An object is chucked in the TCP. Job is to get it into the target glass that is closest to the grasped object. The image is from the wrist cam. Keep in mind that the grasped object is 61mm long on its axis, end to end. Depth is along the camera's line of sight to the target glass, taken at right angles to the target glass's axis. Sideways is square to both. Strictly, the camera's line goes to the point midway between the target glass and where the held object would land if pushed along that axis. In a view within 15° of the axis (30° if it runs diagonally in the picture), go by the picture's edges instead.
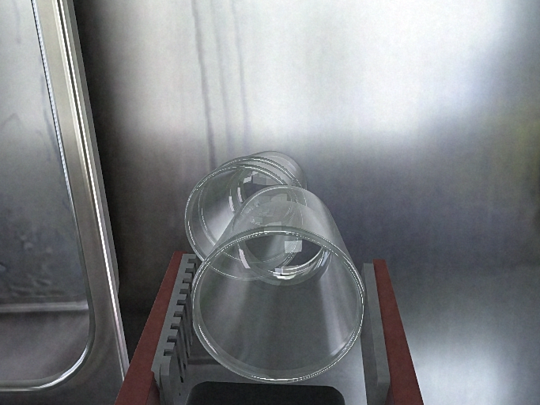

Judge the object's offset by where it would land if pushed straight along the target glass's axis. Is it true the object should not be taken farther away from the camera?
No

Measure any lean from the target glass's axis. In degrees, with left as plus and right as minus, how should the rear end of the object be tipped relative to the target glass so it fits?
+8°

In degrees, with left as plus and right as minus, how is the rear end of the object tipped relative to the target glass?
-8°

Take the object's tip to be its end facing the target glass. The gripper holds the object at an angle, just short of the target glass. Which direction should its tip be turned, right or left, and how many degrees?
Right, 8 degrees

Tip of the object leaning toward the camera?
Yes

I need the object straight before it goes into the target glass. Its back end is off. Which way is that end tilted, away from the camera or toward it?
Away from the camera.

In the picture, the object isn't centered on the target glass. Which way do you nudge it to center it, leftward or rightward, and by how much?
Leftward, 15.9 mm
